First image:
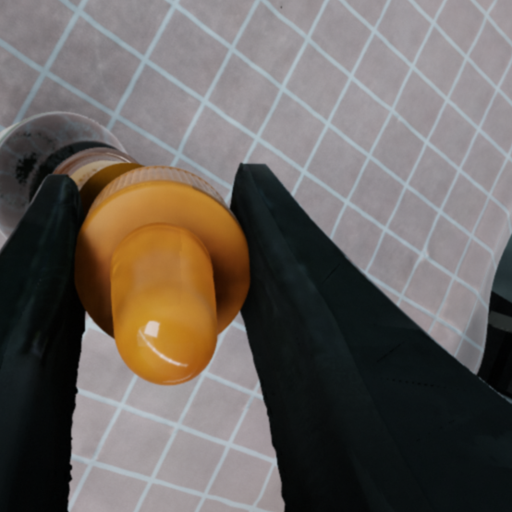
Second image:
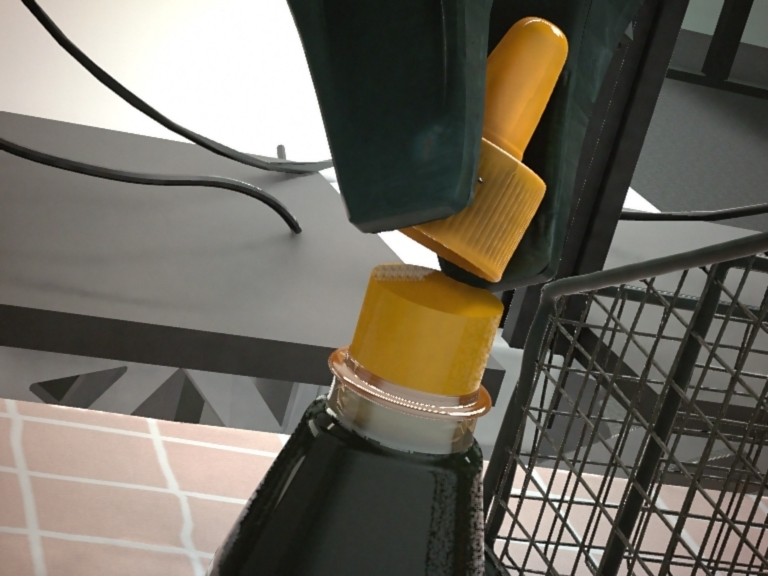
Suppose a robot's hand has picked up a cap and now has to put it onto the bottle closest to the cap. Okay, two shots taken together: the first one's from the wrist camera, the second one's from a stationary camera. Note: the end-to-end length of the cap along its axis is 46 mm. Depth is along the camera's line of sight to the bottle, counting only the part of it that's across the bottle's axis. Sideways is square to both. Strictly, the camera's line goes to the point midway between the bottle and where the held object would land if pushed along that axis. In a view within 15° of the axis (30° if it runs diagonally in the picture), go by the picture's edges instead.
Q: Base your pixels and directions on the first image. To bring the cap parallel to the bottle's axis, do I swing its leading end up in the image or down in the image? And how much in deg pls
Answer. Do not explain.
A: 12° down
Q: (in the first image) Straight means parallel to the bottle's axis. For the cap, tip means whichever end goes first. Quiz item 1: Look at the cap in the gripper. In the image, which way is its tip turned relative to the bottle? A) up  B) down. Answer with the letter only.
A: A
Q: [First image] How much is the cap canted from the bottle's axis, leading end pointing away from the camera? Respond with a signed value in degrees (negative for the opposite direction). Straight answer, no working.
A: 21
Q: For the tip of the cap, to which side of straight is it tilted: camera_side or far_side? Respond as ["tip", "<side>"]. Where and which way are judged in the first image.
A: ["tip", "far_side"]
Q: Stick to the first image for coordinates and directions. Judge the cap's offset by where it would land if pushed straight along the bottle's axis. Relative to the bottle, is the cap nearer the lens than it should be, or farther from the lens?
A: Farther
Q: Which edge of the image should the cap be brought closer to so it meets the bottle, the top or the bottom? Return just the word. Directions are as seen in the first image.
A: top
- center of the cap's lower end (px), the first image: [158, 240]
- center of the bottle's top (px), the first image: [125, 219]
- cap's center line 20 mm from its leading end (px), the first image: [160, 271]
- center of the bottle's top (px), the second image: [437, 289]
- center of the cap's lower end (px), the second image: [422, 239]
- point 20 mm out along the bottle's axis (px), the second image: [468, 188]
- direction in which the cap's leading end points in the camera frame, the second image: [-0.51, 0.86, -0.04]
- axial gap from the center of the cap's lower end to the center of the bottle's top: 8.6 mm
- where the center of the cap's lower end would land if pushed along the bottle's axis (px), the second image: [410, 282]
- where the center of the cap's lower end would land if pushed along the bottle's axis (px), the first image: [142, 232]
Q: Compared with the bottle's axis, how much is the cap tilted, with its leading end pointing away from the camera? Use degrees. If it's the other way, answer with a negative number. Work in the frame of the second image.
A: -20
